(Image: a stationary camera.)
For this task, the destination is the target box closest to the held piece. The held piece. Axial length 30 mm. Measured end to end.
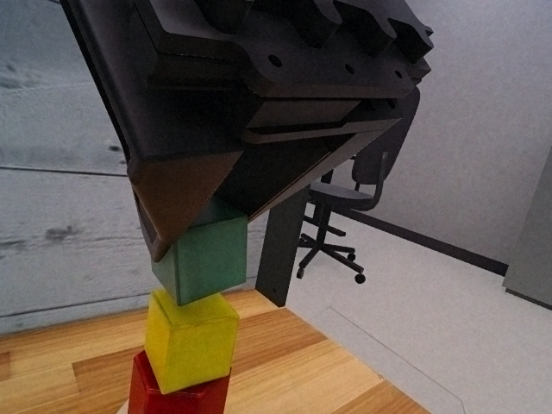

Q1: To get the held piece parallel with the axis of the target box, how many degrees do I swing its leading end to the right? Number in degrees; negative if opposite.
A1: -9

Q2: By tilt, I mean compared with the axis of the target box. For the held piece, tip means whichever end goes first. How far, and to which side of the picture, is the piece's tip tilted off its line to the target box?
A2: 9° to the right

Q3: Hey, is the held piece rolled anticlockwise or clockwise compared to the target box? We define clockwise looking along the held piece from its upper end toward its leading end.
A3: Anticlockwise

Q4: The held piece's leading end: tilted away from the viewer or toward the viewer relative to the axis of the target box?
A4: Away

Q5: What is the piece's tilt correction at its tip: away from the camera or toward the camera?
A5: The tip needs 8° toward the camera.

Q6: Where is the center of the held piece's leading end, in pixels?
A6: [198, 277]

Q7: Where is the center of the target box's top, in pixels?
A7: [195, 302]

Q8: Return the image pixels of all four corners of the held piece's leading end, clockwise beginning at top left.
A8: [151, 272], [214, 253], [247, 283], [178, 309]

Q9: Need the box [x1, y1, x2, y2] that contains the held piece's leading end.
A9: [151, 253, 247, 309]

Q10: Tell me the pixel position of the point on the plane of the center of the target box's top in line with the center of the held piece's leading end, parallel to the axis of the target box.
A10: [194, 302]

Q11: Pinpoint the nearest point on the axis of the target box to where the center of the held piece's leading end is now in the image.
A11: [198, 277]
